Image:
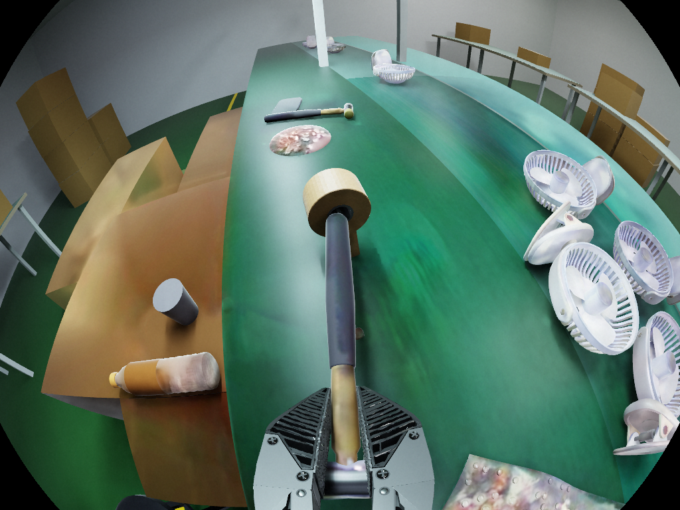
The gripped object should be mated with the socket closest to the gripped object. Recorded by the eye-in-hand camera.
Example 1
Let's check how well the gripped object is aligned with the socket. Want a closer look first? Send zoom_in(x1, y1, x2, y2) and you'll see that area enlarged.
zoom_in(270, 180, 380, 290)
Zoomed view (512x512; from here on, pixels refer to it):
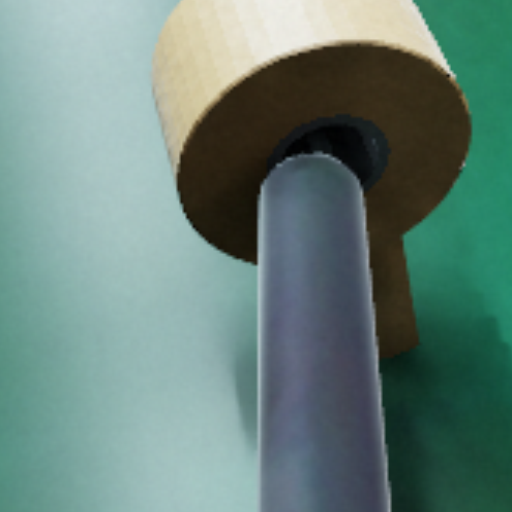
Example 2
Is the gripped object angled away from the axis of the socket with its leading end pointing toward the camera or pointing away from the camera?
Away
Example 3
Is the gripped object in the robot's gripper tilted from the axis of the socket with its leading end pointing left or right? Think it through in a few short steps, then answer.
Leading end at (310, 185)
50 mm back along its center line: (317, 357)
If it were straight, that would be at (376, 367)
The difference has a component of 51.3 px left
At about 5.51 px/mm, that's 51.3 / 5.51 = 9.3 mm
Its back end leans asin(9.3 / 50) = 11° that way, so its leading end points right
Answer: Right
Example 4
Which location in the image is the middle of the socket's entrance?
(328, 164)
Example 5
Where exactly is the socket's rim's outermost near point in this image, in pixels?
(314, 128)
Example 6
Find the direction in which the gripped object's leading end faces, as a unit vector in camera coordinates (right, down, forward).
[-0.03, -0.72, 0.70]
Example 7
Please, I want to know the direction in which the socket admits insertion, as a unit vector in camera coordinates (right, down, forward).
[-0.25, -0.75, 0.61]
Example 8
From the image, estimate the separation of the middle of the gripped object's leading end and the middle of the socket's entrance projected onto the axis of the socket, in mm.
5.1
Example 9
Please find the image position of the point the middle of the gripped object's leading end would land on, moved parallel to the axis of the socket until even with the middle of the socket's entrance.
(304, 169)
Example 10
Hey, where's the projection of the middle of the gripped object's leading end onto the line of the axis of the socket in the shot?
(334, 180)
